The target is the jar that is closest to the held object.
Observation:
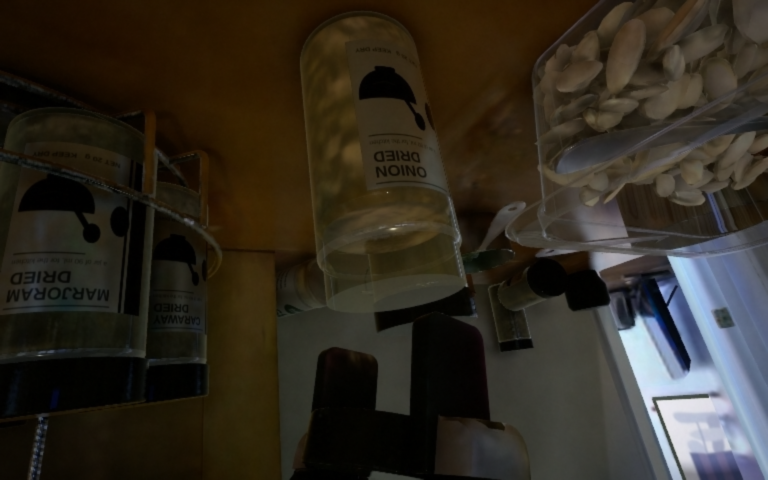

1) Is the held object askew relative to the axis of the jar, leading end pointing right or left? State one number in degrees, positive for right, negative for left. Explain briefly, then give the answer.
Leading end at (388, 426)
10 mm back along its center line: (383, 465)
If it were straight, that would be at (393, 465)
The difference has a component of 9.7 px left
At about 3.64 px/mm, that's 9.7 / 3.64 = 2.7 mm
Its back end leans asin(2.7 / 10) = 16° that way, so its leading end points right
Answer: 16
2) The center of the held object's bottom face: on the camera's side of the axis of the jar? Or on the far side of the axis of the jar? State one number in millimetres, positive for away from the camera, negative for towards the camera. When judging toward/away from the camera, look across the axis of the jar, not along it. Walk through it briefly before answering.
Leading end at (388, 426), jar at (396, 296)
Gap along the axis ≈ 33.5 mm
Pushed straight on, it lands at (372, 310)
Its miss has a component of 10.2 px away from the camera
Scale that way ≈ 0.67 px/mm
Offset = 10.2 / 0.67 = 15.2 mm
Answer: 15.2
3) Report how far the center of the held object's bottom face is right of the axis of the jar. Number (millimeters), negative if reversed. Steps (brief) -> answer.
Leading end at (388, 426), jar at (396, 296)
Gap along the axis ≈ 33.5 mm
Pushed straight on, it lands at (372, 310)
Its miss has a component of 25.7 px left
Scale that way ≈ 3.34 px/mm
Offset = 25.7 / 3.34 = 7.7 mm
Answer: -7.7
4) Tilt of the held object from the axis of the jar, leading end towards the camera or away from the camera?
away
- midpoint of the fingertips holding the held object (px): (394, 334)
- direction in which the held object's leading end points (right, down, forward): [0.14, -0.82, 0.55]
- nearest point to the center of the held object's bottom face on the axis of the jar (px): (417, 427)
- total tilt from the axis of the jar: 20°
